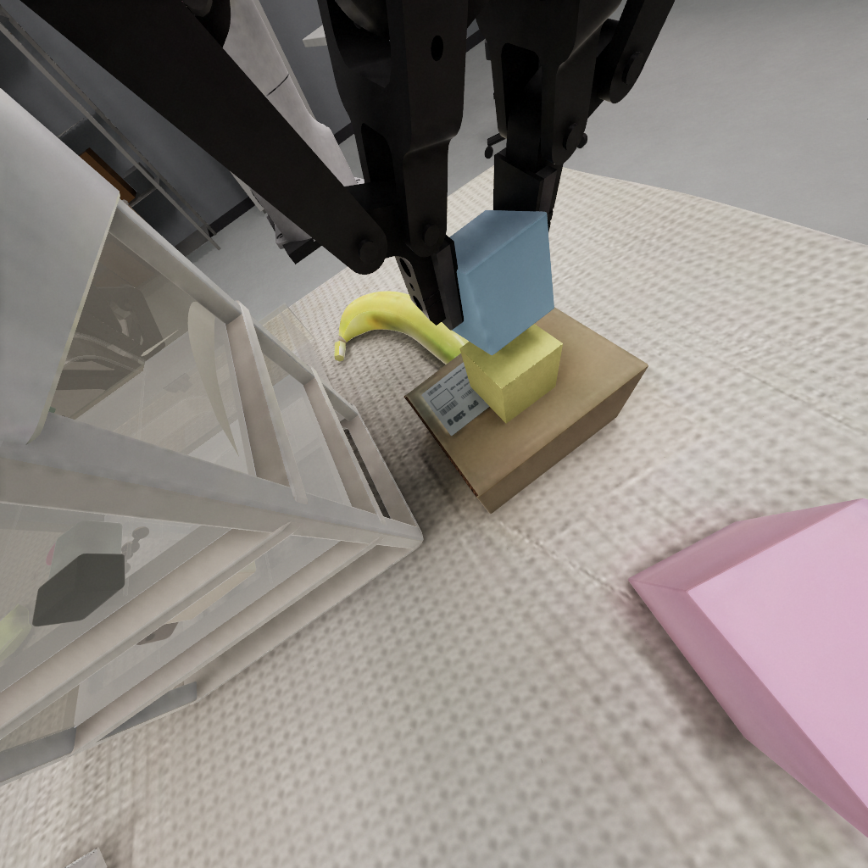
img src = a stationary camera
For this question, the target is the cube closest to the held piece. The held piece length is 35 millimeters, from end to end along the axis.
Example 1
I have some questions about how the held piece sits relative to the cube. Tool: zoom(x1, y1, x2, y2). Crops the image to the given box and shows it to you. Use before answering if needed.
zoom(380, 150, 650, 420)
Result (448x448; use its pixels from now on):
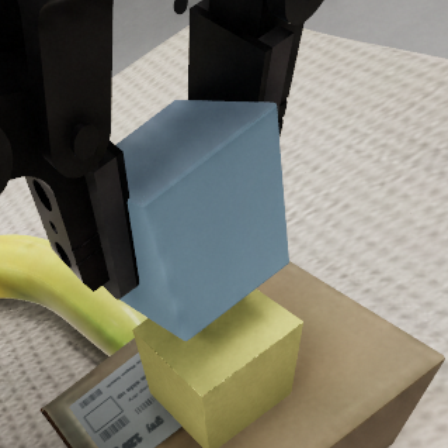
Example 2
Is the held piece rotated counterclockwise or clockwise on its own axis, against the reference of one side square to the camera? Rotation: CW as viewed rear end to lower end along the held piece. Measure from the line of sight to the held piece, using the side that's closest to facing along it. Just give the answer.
Counterclockwise
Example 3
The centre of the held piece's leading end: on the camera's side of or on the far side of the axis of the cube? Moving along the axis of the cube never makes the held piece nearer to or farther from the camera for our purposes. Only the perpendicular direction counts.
Far side
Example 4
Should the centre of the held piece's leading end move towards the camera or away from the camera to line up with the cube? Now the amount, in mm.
Towards, 4.6 mm
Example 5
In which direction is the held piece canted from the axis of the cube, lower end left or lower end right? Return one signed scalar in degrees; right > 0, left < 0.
7
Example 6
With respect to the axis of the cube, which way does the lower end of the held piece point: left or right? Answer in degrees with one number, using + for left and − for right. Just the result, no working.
-7
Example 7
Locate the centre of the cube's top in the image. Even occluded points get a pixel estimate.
(211, 325)
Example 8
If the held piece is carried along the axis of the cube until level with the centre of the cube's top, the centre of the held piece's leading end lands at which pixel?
(200, 315)
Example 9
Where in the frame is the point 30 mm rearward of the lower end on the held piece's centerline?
(167, 170)
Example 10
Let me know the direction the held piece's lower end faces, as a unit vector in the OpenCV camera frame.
[0.40, 0.54, 0.74]
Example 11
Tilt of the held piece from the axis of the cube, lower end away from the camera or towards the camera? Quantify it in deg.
Towards, 10°
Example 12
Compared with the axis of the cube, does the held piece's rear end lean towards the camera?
No
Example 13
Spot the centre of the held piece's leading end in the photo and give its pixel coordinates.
(197, 283)
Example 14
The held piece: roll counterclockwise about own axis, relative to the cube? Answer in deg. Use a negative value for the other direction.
1
